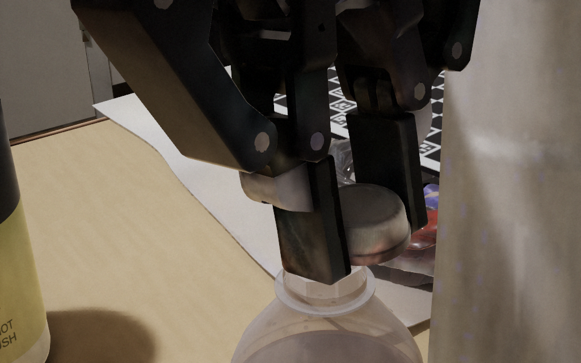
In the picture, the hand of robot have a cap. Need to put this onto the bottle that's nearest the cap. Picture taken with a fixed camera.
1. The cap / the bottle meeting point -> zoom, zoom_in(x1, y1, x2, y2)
zoom_in(230, 133, 460, 363)
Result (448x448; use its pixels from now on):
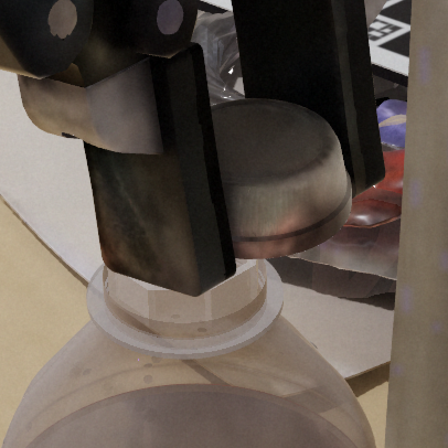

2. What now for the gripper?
Shift the cap 11 mm left and 2 mm to the far side. Then push it straight on.

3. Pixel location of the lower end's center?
(254, 203)

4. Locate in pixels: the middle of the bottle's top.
(183, 245)

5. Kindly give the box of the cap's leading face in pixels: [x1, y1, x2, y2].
[157, 151, 351, 259]

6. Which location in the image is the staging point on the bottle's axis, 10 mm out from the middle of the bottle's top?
(181, 191)

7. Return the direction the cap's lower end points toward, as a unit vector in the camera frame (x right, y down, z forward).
[0.06, 0.87, 0.50]

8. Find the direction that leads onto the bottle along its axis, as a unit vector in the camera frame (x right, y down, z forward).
[0.04, 0.86, 0.51]

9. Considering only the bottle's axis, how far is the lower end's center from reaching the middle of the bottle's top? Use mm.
9 mm

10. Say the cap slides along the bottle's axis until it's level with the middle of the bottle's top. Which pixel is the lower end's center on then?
(254, 250)

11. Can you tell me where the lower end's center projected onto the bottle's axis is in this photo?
(182, 198)
